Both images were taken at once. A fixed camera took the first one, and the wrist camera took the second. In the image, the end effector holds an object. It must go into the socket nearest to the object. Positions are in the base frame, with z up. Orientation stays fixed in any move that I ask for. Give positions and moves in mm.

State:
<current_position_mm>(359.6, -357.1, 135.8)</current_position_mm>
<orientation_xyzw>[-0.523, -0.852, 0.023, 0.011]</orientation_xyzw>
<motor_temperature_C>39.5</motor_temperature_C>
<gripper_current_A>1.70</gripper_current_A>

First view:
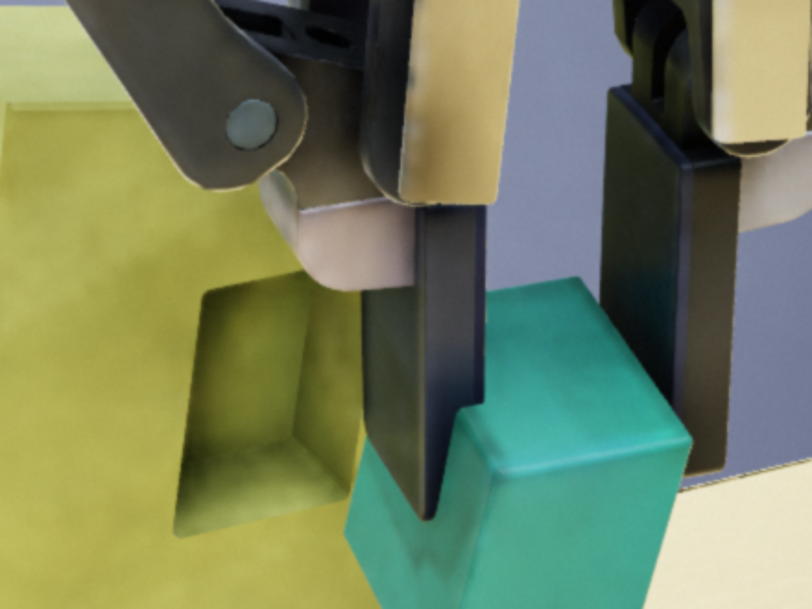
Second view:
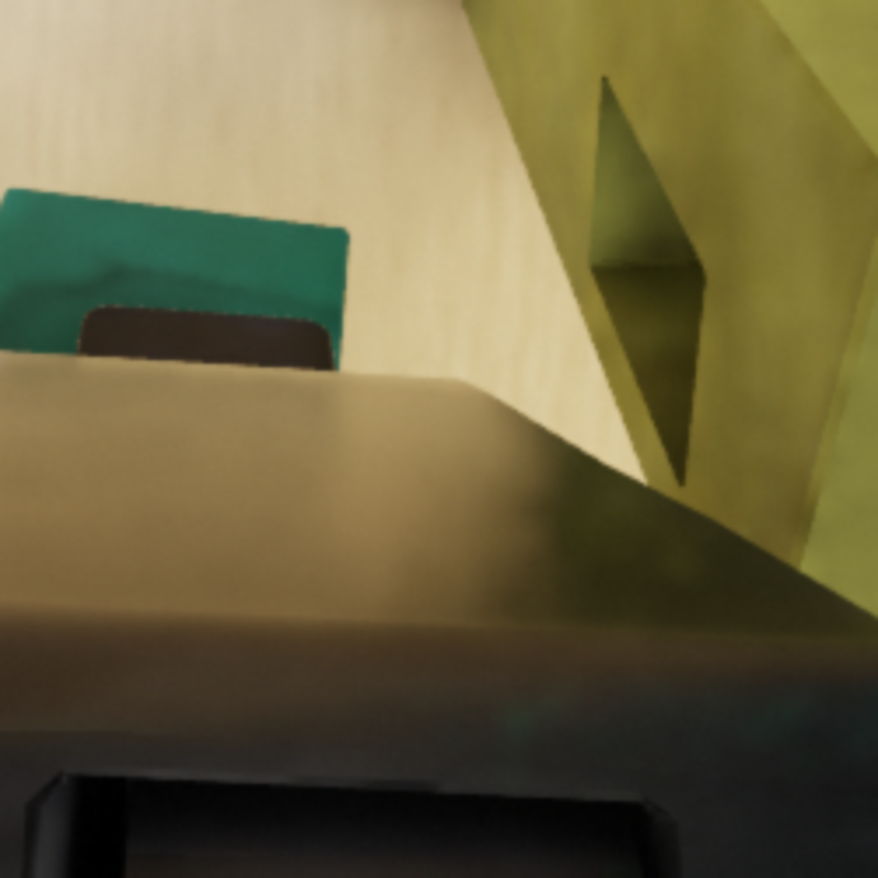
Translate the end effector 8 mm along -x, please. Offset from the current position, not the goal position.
(-8.0, 0.0, 0.0)
